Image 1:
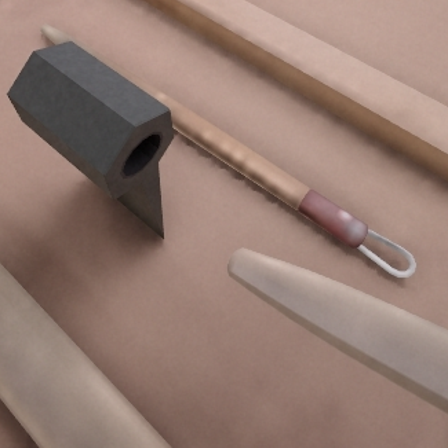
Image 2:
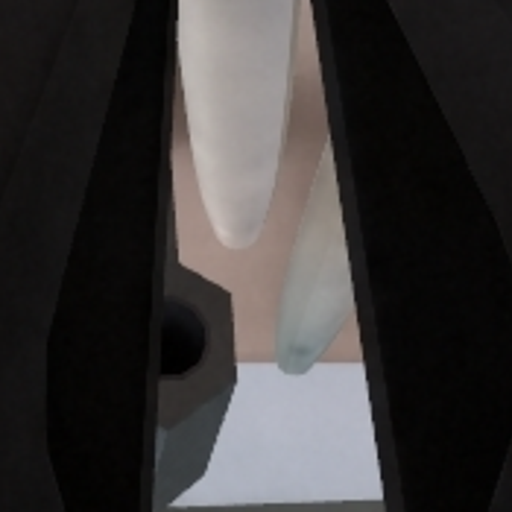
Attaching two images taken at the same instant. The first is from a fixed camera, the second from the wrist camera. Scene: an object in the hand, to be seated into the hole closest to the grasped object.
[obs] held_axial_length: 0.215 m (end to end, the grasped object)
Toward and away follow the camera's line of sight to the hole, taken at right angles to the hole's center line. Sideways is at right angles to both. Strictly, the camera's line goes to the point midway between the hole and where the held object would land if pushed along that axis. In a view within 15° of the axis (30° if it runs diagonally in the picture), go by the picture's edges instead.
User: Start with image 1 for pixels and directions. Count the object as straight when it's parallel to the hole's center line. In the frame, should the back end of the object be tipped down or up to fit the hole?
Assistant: down

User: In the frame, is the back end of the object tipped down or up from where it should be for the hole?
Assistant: up

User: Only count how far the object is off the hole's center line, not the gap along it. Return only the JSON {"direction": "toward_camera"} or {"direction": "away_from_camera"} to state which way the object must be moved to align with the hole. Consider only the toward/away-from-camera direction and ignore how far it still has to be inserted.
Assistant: {"direction": "away_from_camera"}

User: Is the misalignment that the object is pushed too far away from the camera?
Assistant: No

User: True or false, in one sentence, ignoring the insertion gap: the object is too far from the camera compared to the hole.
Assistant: False, it is not too far from the camera.

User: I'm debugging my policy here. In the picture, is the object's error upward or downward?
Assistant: Downward

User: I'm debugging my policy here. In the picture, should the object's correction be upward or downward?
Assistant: Upward
